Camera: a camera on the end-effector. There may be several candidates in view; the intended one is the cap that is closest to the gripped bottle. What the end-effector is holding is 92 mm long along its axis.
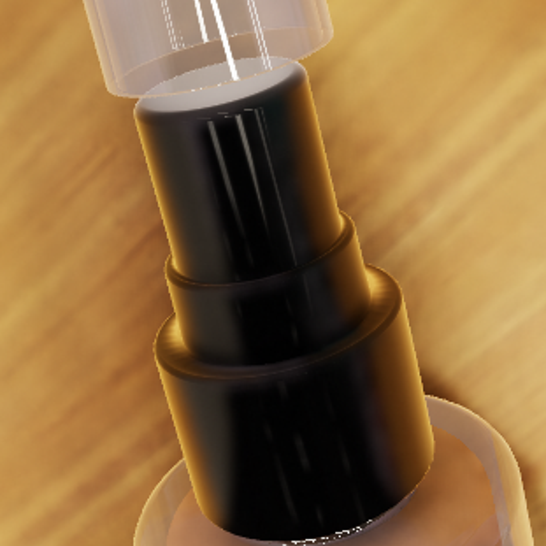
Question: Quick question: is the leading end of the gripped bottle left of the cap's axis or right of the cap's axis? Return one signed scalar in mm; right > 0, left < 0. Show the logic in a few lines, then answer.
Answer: Leading end at (217, 83), cap at (220, 59)
Gap along the axis ≈ 1.4 mm
Pushed straight in, it lands at (213, 66)
Its miss has a component of 8.3 px left
Scale that way ≈ 12.06 px/mm
Offset = 8.3 / 12.06 = 0.7 mm
Final answer: -0.7
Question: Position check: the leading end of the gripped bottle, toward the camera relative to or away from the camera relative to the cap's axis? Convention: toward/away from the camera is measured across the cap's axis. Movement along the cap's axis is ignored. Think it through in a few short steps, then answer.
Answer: Leading end at (217, 83), cap at (220, 59)
Gap along the axis ≈ 1.4 mm
Pushed straight in, it lands at (213, 66)
Its miss has a component of 4.7 px toward the camera
Scale that way ≈ 2.46 px/mm
Offset = 4.7 / 2.46 = 1.9 mm
Final answer: Toward
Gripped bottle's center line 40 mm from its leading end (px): (320, 487)
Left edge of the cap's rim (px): (117, 85)
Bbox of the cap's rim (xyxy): [117, 28, 322, 94]
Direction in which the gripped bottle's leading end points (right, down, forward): [-0.22, -0.92, -0.33]
